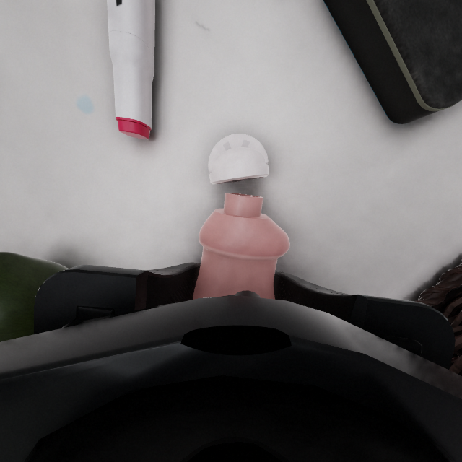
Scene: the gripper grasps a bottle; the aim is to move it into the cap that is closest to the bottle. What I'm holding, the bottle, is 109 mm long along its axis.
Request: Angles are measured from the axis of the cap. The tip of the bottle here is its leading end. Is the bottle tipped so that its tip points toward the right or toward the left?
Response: Its tip points toward the right.

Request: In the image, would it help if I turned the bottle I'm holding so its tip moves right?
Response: No

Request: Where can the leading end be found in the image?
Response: (244, 195)

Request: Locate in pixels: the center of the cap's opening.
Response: (239, 180)

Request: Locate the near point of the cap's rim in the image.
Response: (239, 179)

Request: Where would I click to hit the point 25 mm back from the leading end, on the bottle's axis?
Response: (238, 242)

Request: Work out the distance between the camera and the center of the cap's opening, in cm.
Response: 8.2 cm

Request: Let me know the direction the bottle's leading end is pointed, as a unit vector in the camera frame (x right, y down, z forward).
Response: [0.11, -0.96, -0.27]

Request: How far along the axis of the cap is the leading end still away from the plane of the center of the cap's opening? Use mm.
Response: 7 mm

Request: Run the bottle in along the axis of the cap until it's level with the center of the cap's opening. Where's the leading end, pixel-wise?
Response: (242, 179)
